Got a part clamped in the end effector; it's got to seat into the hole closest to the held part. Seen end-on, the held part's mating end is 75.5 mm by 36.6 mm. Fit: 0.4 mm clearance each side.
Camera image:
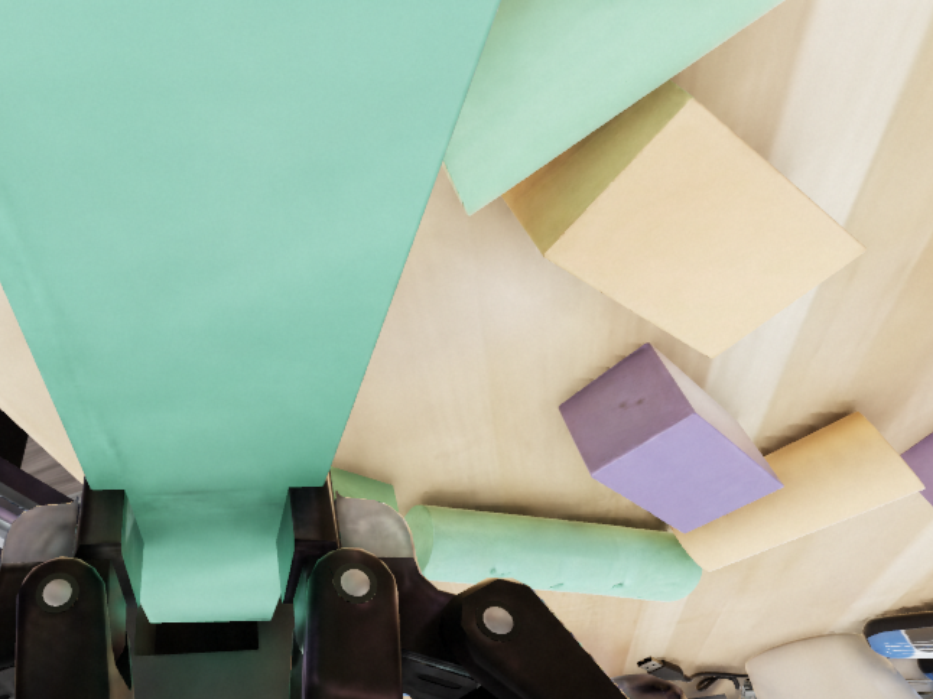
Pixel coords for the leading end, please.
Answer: (209, 509)
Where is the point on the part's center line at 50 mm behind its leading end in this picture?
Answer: (206, 417)
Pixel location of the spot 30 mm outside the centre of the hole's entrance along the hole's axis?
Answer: (182, 487)
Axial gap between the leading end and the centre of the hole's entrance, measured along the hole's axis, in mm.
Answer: 10.3 mm
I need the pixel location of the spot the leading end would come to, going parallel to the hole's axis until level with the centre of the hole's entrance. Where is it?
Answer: (213, 527)
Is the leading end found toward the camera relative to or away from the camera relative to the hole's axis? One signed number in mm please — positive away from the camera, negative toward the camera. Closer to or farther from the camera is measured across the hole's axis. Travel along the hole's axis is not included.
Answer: 6.1
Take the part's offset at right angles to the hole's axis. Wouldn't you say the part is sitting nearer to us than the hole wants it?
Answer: No
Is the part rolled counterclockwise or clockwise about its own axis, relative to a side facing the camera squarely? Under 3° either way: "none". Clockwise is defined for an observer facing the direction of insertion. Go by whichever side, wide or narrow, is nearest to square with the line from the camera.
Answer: none
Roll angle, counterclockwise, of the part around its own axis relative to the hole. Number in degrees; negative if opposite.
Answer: 0
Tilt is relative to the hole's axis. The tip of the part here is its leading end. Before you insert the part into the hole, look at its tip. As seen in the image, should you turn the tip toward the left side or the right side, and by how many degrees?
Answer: The right side, 4 degrees
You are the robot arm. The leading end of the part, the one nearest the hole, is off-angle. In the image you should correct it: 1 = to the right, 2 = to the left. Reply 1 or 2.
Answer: 1
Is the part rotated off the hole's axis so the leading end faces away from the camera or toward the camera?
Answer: away
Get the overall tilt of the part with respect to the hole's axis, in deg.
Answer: 14°
